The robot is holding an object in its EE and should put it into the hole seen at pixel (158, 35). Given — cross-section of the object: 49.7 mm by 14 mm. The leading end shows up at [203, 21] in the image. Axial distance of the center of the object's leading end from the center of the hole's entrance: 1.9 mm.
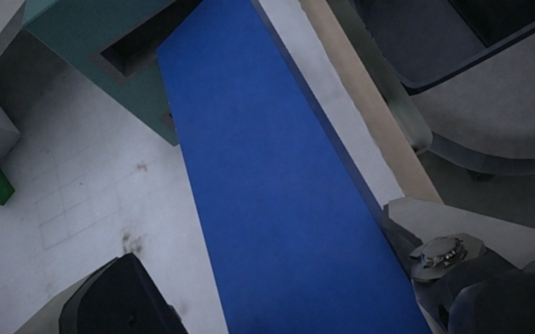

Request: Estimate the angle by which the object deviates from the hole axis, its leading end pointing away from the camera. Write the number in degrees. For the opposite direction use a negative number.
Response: -1
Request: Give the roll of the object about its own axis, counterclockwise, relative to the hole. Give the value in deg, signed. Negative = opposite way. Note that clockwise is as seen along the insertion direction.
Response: +11
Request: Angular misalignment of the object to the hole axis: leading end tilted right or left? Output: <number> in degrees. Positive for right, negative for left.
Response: -3
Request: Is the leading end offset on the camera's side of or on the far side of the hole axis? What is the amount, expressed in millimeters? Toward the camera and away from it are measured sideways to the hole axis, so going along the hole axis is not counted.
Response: Camera's side, 4.0 mm
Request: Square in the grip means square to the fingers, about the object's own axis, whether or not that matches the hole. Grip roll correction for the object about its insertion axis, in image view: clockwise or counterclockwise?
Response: clockwise
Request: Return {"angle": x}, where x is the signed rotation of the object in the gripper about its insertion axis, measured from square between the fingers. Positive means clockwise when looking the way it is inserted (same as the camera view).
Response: {"angle": -14}
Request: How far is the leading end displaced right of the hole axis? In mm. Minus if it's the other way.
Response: +20.9
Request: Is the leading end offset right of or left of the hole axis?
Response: Right
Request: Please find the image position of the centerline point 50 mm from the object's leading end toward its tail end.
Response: [232, 93]
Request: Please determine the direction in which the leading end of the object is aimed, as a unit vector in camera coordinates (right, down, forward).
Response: [-0.32, -0.76, 0.57]
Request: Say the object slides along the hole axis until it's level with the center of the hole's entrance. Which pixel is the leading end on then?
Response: [202, 19]
